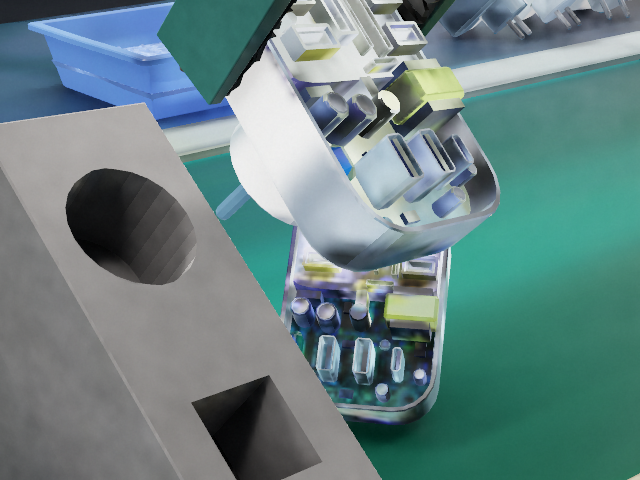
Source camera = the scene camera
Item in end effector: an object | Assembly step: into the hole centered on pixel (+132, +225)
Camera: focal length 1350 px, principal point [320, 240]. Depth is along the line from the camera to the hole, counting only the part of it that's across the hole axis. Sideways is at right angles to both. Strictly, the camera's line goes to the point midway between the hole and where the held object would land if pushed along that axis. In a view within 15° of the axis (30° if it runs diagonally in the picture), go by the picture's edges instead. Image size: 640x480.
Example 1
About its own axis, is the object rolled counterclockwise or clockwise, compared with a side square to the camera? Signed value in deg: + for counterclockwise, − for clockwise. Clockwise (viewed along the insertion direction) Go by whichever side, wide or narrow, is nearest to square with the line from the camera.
-23
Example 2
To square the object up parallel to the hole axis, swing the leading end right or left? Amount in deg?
right, 6°
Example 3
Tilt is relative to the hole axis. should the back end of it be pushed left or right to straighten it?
left
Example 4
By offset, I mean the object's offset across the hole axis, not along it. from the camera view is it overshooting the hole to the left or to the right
to the right
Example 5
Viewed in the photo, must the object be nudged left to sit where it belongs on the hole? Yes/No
Yes
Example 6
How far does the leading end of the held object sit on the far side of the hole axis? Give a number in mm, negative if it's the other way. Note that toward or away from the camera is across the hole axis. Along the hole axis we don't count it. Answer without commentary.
12
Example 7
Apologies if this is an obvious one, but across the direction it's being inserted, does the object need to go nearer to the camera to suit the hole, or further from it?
nearer
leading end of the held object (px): [244, 211]
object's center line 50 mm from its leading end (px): [351, 108]
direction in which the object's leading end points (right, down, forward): [-0.59, 0.52, 0.62]
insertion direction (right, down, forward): [-0.50, 0.58, 0.65]
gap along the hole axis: 18 mm
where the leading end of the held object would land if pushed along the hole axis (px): [214, 249]
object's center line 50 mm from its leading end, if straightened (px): [333, 95]
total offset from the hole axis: 26 mm
